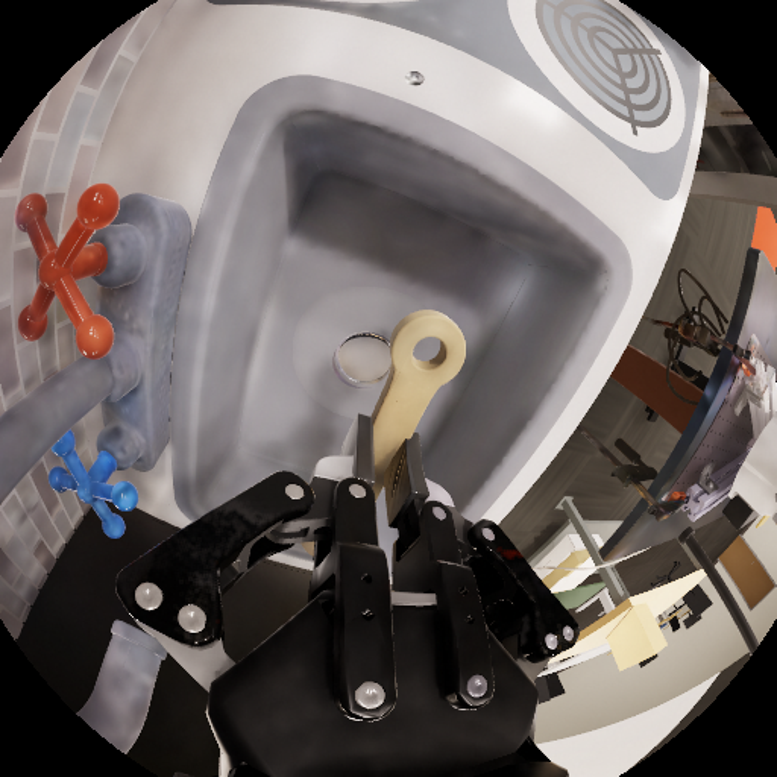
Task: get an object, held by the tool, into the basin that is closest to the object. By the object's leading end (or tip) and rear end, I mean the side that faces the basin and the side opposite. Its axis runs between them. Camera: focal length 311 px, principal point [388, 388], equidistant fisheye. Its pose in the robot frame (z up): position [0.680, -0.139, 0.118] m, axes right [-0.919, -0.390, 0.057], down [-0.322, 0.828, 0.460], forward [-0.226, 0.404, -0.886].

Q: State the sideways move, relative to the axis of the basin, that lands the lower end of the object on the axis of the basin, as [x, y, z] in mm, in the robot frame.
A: [9.6, -22.9, 0.0]
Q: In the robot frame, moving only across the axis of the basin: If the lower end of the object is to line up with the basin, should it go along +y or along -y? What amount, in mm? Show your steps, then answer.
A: Move right ≈ -1.0 mm, along [-0.94, -0.35, 0.00]
Move to the far side ≈ -24.8 mm, along [-0.35, 0.94, 0.00]
y: -1.0 × -0.35 + -24.8 × 0.94 = -23.0 mm
Answer: 23.0 mm -y
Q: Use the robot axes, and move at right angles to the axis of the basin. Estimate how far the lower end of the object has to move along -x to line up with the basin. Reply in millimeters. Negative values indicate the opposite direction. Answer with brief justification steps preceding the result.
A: Move right ≈ -1.0 mm, along [-0.94, -0.35, 0.00]
Move to the far side ≈ -24.8 mm, along [-0.35, 0.94, 0.00]
x: -1.0 × -0.94 + -24.8 × -0.35 = 9.6 mm
Answer: -9.6
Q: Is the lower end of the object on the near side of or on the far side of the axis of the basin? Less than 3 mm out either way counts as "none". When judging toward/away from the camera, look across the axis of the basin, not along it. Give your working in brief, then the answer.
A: Leading end at [366, 468], basin at [364, 420]
Gap along the axis ≈ 3.8 mm
Pushed straight in, it lands at [366, 463]
Its miss has a component of 42.1 px to the far side
Scale that way ≈ 1.7 px/mm
Offset = 42.1 / 1.7 = 24.8 mm
Answer: Far side
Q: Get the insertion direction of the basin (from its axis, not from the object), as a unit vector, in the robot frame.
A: [0.00, 0.00, -1.00]
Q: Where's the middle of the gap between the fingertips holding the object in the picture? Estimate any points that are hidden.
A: [380, 439]
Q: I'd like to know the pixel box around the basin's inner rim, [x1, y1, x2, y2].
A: [192, 97, 620, 571]
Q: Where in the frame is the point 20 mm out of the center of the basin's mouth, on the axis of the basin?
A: [364, 449]
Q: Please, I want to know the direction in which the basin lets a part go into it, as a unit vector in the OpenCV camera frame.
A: [-0.06, -0.46, 0.89]
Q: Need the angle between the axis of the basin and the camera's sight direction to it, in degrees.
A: 33
